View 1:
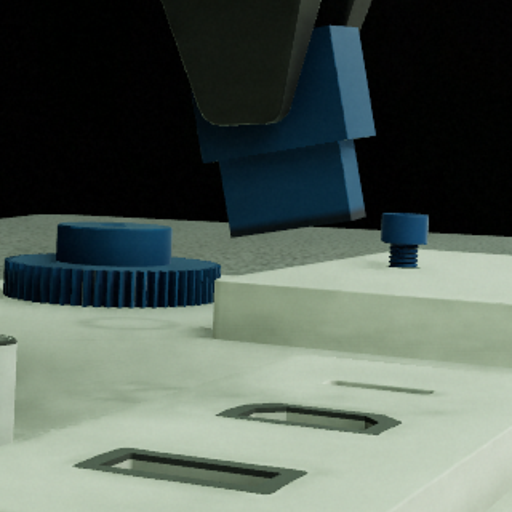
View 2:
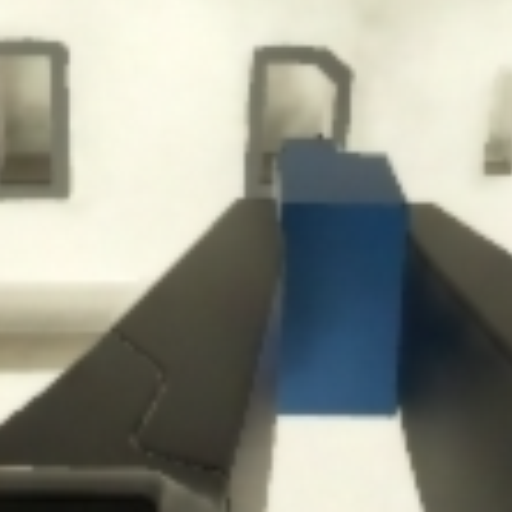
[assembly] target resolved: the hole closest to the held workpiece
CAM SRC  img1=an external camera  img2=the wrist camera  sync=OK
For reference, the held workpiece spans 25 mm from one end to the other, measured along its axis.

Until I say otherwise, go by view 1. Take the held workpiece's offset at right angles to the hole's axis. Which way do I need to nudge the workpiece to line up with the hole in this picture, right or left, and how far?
Right, 2.4 mm
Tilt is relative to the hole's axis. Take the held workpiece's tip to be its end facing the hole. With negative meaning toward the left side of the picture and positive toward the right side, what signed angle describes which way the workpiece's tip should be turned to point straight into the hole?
-11.6°
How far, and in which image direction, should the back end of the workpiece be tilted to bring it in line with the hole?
11.6° to the right
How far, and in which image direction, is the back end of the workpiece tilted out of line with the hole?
11.6° to the left
